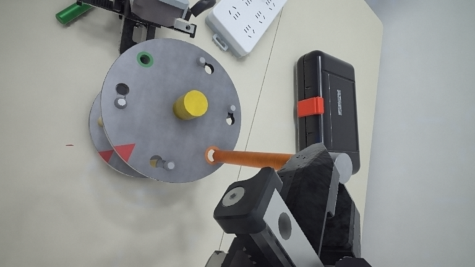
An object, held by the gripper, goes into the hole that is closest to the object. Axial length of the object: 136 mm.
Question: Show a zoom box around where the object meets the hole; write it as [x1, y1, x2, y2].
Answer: [160, 120, 260, 220]
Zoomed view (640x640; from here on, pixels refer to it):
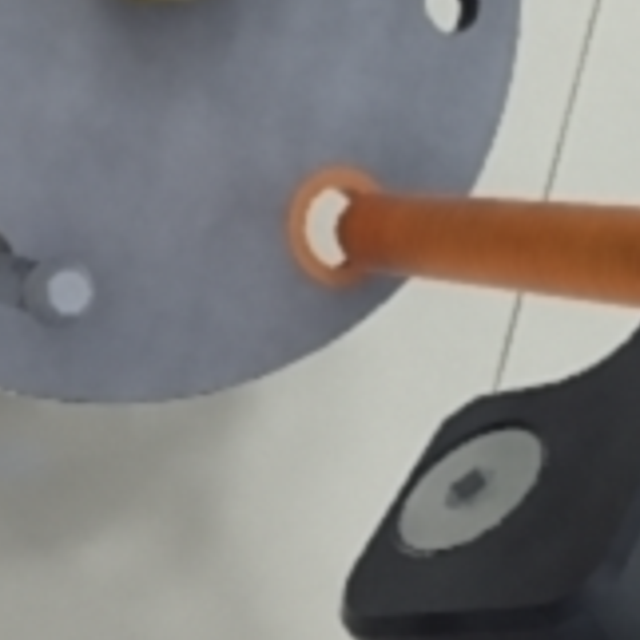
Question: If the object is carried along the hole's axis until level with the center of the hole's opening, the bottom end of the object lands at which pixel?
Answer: (351, 230)
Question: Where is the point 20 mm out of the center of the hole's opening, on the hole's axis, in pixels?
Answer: (411, 221)
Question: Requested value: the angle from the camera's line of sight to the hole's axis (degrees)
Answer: 30
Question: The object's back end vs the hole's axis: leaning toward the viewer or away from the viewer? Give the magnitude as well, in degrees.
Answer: 1 degree toward
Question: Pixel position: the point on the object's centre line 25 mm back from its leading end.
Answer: (448, 238)
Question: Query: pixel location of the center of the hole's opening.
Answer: (342, 226)
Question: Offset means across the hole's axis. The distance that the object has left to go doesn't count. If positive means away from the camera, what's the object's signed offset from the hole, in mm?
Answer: +1.7 mm
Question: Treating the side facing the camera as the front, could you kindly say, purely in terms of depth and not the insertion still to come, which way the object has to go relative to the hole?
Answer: Toward the front
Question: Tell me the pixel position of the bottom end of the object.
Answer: (360, 229)
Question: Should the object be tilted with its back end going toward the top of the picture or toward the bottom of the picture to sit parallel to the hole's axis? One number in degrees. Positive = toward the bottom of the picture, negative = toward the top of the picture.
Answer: -5
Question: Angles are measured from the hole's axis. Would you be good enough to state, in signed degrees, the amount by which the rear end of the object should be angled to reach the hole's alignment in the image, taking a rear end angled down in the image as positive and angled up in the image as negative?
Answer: -5°
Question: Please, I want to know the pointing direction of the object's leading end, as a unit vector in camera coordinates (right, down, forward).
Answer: [-0.56, 0.03, 0.83]
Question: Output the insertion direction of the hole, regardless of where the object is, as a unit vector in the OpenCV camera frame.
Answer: [-0.58, 0.11, 0.81]
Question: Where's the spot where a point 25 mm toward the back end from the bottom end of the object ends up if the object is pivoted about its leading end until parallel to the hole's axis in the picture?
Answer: (451, 224)
